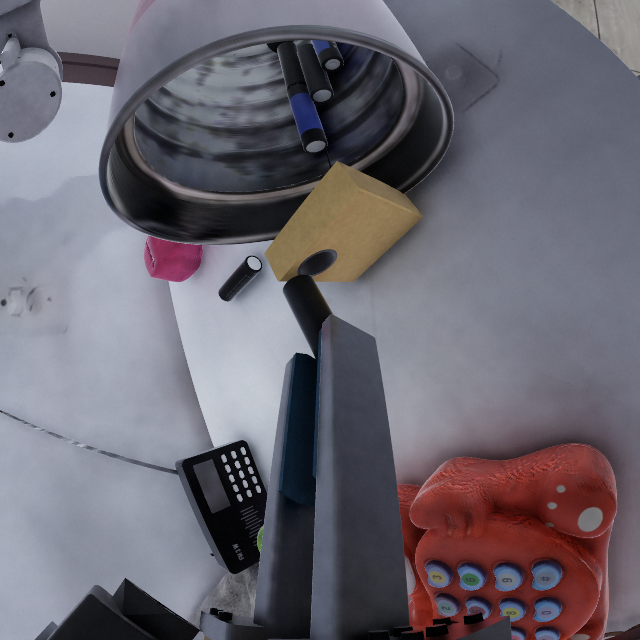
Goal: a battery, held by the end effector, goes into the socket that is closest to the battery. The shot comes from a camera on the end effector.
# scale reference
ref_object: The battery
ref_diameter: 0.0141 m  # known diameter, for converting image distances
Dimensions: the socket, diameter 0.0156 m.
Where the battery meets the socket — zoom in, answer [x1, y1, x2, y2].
[220, 250, 340, 370]
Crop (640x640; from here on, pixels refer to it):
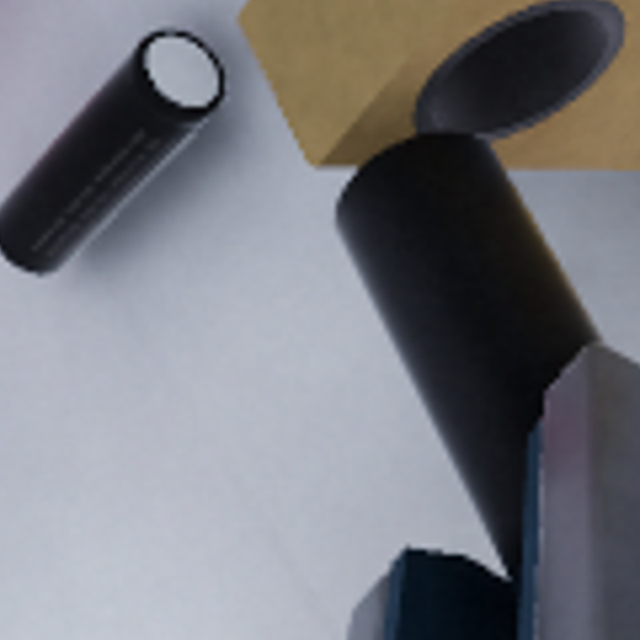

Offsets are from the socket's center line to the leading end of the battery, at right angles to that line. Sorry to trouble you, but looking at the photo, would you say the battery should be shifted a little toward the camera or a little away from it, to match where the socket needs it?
toward

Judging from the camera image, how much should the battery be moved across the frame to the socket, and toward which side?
11.9 mm toward the right

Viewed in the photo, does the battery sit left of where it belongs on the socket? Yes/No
Yes

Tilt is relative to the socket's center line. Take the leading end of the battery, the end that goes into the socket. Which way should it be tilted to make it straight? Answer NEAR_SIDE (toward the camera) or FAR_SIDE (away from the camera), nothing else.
NEAR_SIDE

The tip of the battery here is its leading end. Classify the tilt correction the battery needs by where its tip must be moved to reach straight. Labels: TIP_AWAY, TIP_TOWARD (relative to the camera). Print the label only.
TIP_TOWARD

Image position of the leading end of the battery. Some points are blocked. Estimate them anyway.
(407, 177)

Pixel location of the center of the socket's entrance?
(521, 74)

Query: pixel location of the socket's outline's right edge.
(608, 27)

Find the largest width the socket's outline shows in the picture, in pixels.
197

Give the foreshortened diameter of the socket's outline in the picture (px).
90

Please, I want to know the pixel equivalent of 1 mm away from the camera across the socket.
5.8

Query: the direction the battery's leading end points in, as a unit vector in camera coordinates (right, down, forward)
[-0.42, -0.78, 0.46]

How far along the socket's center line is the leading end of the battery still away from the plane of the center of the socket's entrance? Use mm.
1.9 mm

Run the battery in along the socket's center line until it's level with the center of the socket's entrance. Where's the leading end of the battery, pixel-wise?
(397, 158)

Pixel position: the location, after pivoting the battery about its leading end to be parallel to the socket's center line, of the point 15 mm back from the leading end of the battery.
(489, 333)
